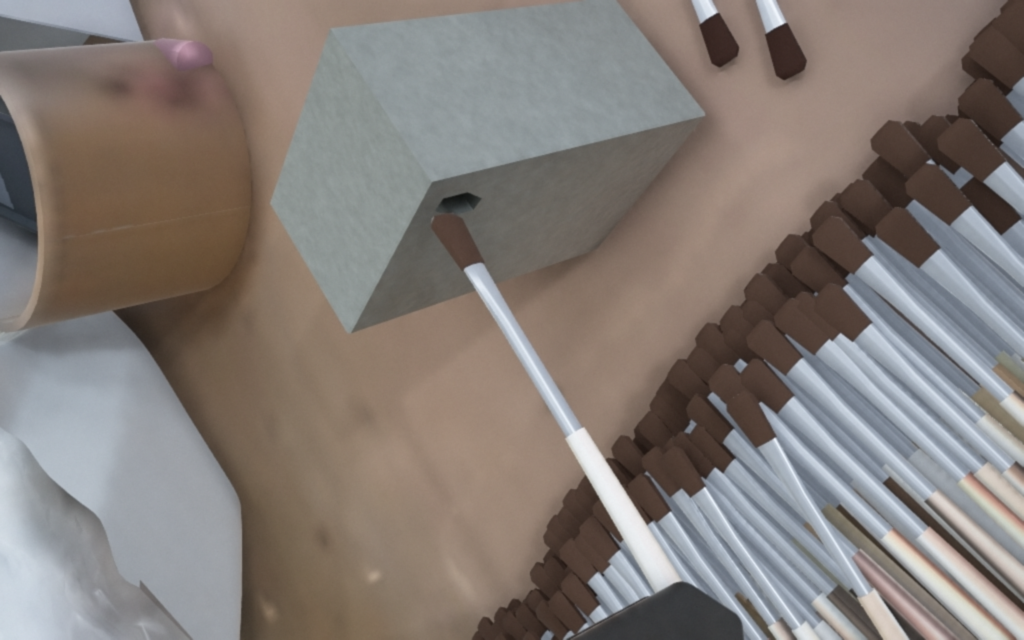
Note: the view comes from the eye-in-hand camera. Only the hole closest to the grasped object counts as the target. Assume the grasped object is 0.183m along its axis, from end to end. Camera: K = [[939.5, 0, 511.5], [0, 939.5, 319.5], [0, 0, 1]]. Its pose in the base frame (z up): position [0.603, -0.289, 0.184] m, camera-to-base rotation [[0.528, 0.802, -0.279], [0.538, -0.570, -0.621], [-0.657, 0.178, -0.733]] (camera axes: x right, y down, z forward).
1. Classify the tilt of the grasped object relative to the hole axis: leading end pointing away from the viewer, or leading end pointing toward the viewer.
toward
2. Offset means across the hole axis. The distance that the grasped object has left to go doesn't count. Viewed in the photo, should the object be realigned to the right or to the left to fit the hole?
Right
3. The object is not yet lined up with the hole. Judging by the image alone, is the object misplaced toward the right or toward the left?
Toward the left
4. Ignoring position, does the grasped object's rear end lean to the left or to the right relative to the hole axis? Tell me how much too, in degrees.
left, 1.9°
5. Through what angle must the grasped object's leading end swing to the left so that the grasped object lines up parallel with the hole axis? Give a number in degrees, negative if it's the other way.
1.9
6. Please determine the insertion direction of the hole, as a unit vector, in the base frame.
[-1.00, 0.00, 0.00]
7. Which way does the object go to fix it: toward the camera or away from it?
Away from the camera, 9 mm.
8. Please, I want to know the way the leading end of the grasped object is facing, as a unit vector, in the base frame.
[-1.00, 0.08, 0.04]
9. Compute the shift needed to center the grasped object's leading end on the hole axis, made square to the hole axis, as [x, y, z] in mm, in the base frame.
[0.0, -3.5, -9.4]
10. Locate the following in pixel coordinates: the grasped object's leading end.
(442, 215)
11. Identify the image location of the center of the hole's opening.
(458, 204)
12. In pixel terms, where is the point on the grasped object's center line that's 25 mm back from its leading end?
(521, 345)
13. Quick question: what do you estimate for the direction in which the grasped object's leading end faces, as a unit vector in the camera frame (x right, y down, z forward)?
[-0.51, -0.84, 0.20]
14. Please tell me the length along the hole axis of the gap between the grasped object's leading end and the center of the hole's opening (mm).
4 mm
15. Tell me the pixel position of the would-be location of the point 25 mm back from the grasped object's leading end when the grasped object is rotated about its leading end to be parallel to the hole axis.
(524, 340)
